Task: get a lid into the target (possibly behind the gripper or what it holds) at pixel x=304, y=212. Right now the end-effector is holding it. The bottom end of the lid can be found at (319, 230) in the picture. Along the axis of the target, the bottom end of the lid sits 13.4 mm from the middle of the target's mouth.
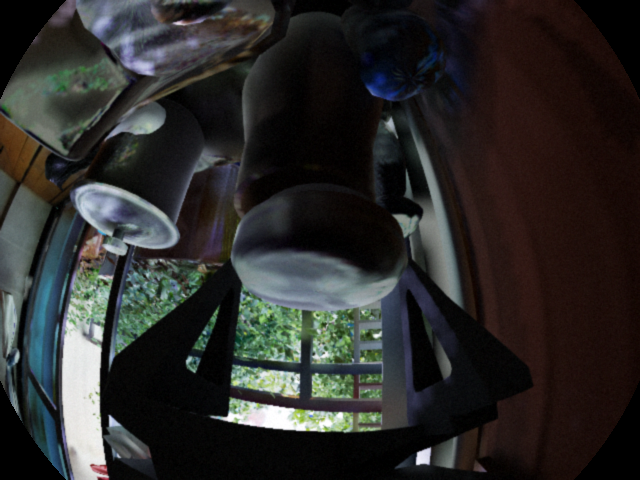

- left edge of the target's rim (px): (241, 210)
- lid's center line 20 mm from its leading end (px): (319, 264)
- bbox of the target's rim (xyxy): [240, 169, 368, 240]
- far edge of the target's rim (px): (304, 240)
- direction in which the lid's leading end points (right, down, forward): [0.02, -0.83, 0.56]
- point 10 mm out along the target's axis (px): (303, 228)
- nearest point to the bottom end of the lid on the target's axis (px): (303, 233)
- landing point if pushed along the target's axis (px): (320, 208)
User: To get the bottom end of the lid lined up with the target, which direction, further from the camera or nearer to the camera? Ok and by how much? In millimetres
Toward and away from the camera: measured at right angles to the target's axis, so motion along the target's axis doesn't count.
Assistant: 4.7 mm further
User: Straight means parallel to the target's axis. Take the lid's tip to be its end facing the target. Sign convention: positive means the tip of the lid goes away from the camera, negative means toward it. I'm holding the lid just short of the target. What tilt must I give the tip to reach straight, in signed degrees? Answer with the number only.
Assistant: -9
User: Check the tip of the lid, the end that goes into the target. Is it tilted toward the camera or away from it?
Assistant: Away from it
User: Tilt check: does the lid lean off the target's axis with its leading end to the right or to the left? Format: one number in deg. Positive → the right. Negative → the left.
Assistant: 0
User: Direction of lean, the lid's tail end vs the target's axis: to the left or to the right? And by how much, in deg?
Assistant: 0°
